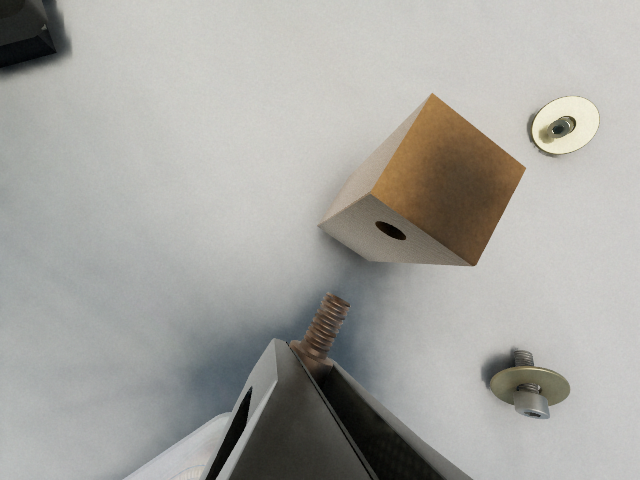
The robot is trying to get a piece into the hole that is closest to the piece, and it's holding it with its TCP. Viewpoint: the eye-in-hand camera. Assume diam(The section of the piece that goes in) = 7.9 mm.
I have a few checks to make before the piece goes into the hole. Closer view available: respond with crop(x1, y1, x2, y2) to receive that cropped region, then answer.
crop(230, 150, 490, 410)
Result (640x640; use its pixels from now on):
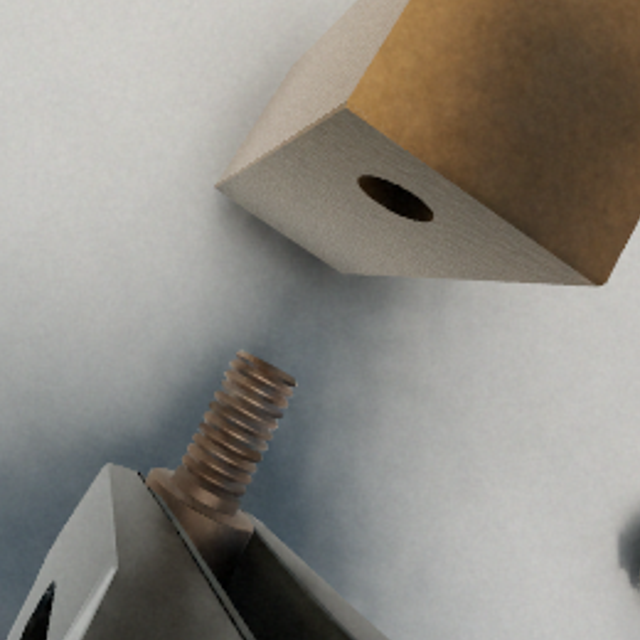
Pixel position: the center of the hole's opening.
(394, 199)
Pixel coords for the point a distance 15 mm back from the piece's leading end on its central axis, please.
(207, 487)
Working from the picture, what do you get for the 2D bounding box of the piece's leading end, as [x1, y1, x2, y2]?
[237, 347, 300, 380]
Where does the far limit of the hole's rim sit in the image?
(387, 209)
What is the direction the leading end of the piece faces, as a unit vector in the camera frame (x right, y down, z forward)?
[0.46, -0.87, 0.17]
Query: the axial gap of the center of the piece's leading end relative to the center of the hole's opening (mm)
25
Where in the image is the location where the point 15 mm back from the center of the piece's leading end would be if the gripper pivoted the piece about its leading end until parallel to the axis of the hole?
(198, 481)
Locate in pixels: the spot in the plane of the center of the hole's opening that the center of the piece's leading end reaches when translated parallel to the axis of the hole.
(378, 179)
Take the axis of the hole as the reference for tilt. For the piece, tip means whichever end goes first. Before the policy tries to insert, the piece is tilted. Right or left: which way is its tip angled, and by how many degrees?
Left, 5 degrees
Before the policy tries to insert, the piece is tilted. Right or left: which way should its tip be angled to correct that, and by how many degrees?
Right, 5 degrees
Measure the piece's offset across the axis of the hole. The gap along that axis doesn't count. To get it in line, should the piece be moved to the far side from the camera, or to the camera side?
To the far side from the camera, 3 mm.
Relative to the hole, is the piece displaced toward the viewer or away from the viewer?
Toward the viewer
